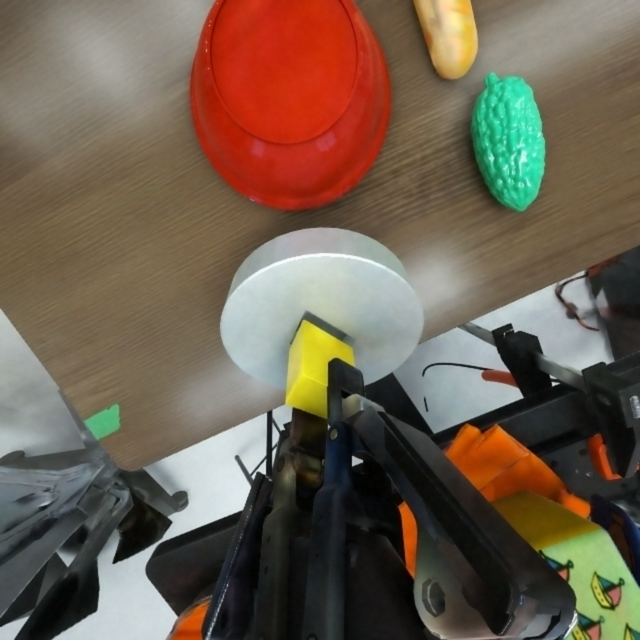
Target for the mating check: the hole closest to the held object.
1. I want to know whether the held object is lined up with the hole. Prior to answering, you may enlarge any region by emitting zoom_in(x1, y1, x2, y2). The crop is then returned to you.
zoom_in(240, 310, 380, 450)
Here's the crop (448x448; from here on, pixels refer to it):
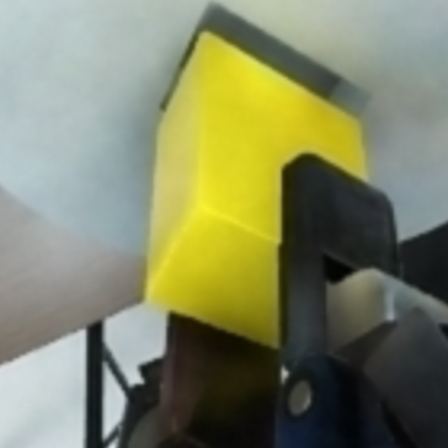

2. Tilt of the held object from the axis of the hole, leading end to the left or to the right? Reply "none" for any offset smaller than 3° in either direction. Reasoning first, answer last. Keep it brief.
Leading end at (258, 123)
30 mm back along its center line: (262, 255)
If it were straight, that would be at (266, 256)
The difference has a component of 3.1 px to the left
At about 5.78 px/mm, that's 3.1 / 5.78 = 0.5 mm
Its tail end leans asin(0.5 / 30) = 1° that way, so its leading end points to the right
Answer: none

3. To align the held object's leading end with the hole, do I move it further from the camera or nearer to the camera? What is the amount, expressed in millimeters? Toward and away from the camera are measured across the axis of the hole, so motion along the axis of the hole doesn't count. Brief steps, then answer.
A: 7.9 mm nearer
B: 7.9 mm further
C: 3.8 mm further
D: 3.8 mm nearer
Leading end at (258, 123), hole at (265, 102)
Gap along the axis ≈ 2.2 mm
Pushed straight in, it lands at (258, 115)
Its miss has a component of 12.7 px further from the camera
Scale that way ≈ 3.32 px/mm
Offset = 12.7 / 3.32 = 3.8 mm
Answer: D

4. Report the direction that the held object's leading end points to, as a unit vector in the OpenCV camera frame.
[-0.02, -0.68, 0.73]

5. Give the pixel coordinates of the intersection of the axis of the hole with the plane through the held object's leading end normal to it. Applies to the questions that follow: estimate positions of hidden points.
(266, 110)
